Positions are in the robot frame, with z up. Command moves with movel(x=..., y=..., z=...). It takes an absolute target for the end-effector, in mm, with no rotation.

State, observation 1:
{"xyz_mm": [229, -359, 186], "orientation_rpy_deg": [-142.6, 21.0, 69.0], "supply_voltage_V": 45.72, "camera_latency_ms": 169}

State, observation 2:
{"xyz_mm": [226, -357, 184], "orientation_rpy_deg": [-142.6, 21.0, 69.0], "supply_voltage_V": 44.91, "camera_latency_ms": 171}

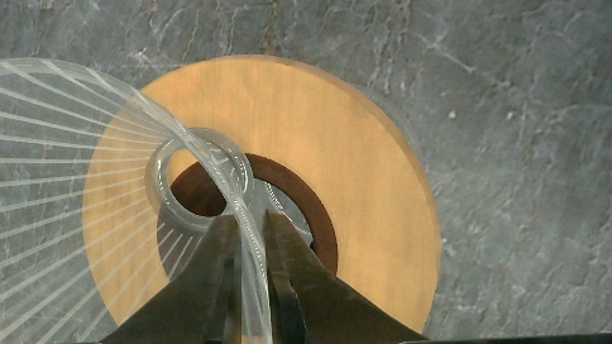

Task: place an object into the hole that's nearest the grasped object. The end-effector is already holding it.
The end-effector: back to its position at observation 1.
movel(x=229, y=-359, z=186)
